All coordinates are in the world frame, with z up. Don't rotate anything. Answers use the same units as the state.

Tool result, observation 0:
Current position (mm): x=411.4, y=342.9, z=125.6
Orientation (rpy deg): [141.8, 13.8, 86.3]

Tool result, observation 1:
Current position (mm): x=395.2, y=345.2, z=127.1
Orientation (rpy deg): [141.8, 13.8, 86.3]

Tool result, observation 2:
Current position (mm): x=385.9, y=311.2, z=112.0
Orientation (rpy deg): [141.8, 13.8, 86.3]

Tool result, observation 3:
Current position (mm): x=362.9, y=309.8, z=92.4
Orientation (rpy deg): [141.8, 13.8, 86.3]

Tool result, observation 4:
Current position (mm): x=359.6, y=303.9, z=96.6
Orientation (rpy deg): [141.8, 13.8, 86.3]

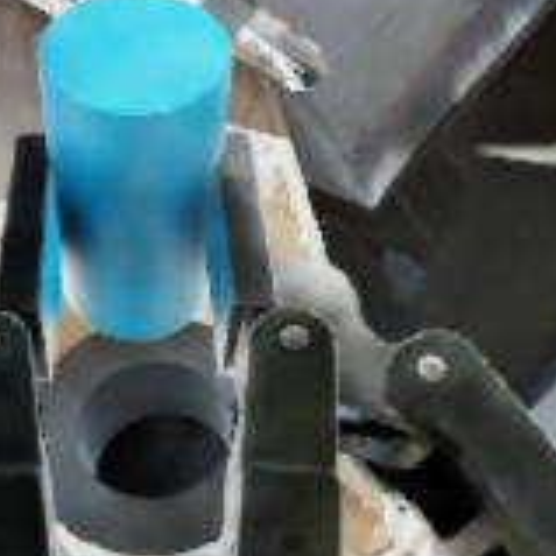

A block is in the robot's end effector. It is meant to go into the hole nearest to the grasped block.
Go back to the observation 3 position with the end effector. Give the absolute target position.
x=362.9, y=309.8, z=92.4
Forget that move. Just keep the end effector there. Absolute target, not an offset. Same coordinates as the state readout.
x=359.6, y=303.9, z=96.6
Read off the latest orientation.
[141.8, 13.8, 86.3]
